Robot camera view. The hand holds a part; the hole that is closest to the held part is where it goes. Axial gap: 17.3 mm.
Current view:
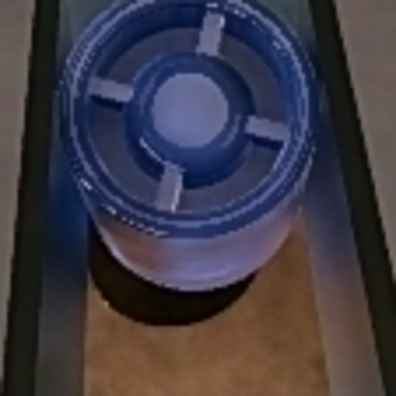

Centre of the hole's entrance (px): (170, 224)
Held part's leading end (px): (195, 183)
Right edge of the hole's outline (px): (270, 224)
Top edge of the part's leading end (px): (196, 79)
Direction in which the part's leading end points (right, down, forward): [-0.04, 0.30, 0.95]
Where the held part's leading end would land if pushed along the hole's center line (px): (195, 205)
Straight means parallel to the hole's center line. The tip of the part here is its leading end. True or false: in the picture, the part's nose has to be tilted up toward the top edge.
True
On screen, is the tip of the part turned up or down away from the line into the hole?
down
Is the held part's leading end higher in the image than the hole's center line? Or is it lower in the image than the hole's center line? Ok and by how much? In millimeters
Higher, 1.6 mm
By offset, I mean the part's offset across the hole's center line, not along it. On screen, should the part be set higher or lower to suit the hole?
lower
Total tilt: 2 deg
